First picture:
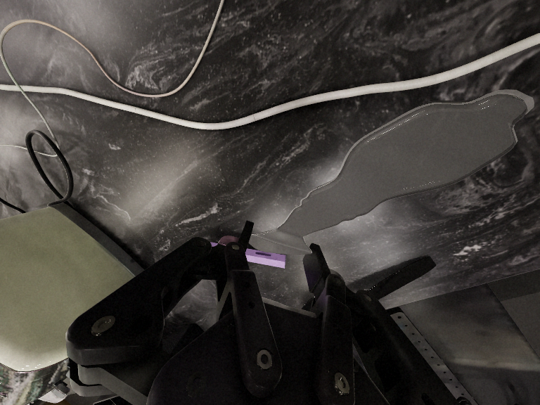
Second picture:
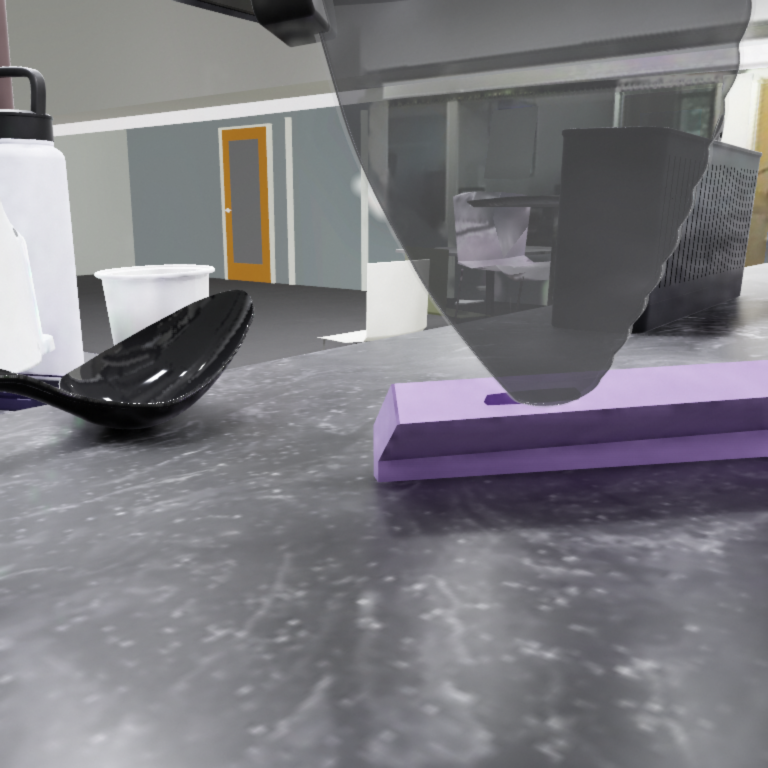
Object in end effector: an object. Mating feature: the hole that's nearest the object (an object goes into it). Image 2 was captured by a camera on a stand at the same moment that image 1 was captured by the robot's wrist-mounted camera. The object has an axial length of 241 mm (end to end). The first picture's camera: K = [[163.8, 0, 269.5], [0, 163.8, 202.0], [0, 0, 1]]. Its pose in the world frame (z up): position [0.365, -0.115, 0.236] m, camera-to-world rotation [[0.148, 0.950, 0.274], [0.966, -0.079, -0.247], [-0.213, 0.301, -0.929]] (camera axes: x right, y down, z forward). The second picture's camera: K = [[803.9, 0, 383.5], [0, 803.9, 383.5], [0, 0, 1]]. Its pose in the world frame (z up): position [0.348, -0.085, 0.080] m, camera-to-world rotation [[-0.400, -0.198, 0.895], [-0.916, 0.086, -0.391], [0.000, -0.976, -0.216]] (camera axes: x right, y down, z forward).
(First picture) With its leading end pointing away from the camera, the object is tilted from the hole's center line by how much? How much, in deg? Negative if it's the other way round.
19
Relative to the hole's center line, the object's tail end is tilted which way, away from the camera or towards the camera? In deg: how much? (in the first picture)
19° towards
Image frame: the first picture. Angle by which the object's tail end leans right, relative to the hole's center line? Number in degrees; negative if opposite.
11
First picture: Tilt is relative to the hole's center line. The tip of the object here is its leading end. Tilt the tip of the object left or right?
Right
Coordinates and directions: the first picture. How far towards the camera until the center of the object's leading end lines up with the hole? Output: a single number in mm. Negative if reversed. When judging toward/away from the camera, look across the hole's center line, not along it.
4.9
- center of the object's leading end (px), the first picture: [261, 250]
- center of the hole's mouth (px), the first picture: [263, 254]
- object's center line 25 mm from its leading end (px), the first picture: [264, 248]
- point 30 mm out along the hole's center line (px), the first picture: [261, 245]
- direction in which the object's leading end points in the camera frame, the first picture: [-0.22, 0.38, 0.90]
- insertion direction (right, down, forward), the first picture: [0.05, 0.62, 0.78]
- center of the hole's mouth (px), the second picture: [532, 396]
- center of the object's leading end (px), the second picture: [555, 404]
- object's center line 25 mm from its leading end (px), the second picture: [553, 346]
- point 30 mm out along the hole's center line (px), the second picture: [580, 344]
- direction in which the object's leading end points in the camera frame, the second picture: [0.20, 0.50, 0.84]
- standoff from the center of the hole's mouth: 3.2 mm
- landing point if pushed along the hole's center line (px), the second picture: [551, 409]
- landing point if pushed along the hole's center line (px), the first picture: [261, 251]
